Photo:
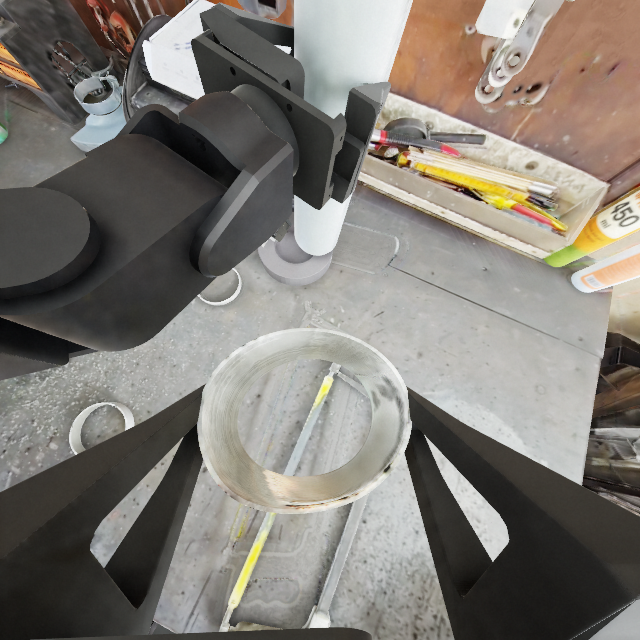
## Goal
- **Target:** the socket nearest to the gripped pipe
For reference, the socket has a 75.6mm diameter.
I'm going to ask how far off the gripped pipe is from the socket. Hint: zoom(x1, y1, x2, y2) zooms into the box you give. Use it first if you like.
zoom(170, 50, 450, 330)
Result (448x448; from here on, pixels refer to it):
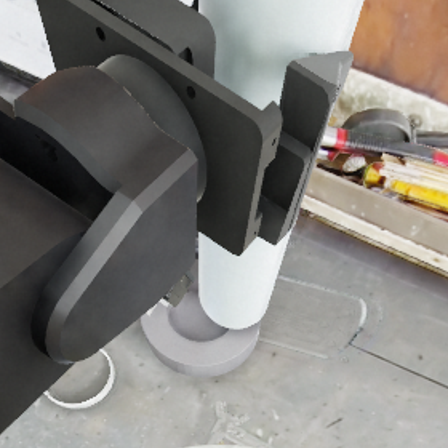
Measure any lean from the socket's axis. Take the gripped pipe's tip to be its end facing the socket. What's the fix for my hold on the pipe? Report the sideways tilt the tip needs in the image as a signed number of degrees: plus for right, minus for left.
2.3°
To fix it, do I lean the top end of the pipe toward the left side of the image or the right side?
Left side
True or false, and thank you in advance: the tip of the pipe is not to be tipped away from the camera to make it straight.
True
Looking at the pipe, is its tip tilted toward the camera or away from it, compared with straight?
away
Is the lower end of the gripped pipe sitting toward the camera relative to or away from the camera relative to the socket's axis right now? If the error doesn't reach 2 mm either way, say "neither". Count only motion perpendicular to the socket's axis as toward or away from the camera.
Away
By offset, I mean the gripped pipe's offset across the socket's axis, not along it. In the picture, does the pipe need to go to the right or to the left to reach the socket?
It needs to go to the left.
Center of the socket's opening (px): (201, 310)
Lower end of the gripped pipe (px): (234, 296)
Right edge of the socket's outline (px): (236, 310)
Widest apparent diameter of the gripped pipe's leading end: 70 px
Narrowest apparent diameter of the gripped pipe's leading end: 62 px
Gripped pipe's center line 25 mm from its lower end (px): (236, 283)
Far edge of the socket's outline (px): (202, 279)
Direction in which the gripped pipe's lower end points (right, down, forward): [-0.10, 0.22, 0.97]
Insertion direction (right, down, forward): [-0.06, 0.26, 0.96]
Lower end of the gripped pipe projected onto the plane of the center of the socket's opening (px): (233, 301)
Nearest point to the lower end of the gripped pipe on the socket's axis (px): (201, 305)
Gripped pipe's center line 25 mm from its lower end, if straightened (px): (235, 282)
